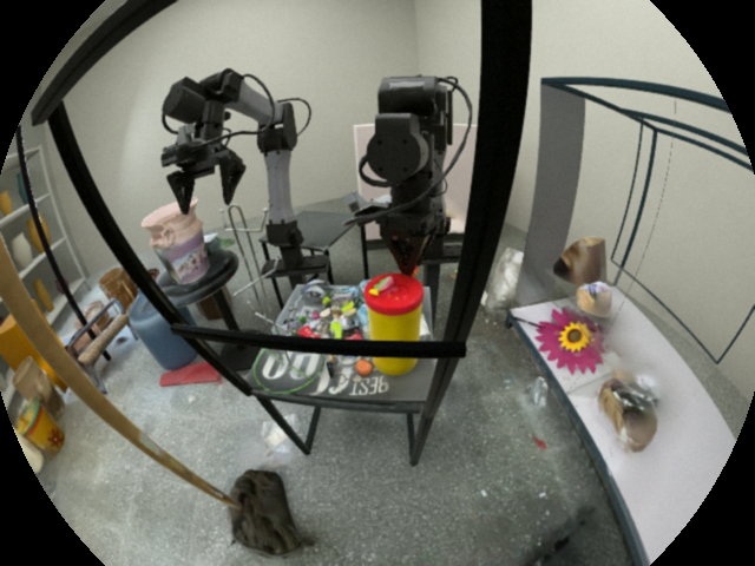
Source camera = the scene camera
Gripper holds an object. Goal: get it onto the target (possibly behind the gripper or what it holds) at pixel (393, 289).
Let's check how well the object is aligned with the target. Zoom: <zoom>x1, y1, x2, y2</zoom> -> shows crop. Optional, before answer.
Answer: <zoom>340, 230, 470, 360</zoom>
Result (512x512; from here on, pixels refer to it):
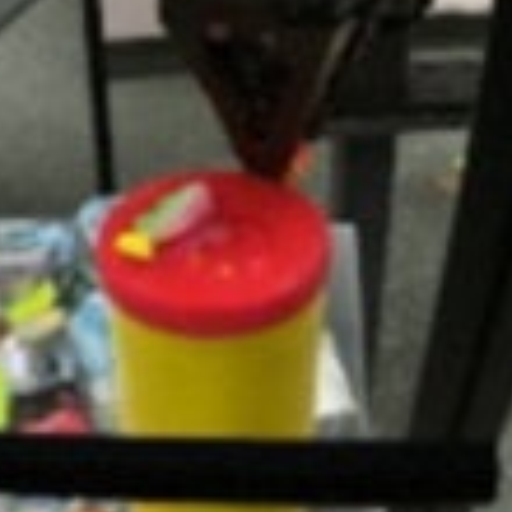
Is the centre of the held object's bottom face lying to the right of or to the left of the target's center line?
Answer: Right
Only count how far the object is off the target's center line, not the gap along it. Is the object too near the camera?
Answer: No
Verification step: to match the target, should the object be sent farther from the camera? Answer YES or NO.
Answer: NO
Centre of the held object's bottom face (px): x=277, y=162
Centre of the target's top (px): x=213, y=233
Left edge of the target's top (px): x=96, y=233
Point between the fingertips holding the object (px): x=278, y=159
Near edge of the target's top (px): x=209, y=309
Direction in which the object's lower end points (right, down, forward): [0.05, 0.82, 0.57]
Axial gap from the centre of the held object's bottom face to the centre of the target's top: 4 mm
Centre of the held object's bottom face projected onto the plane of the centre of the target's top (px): x=277, y=170
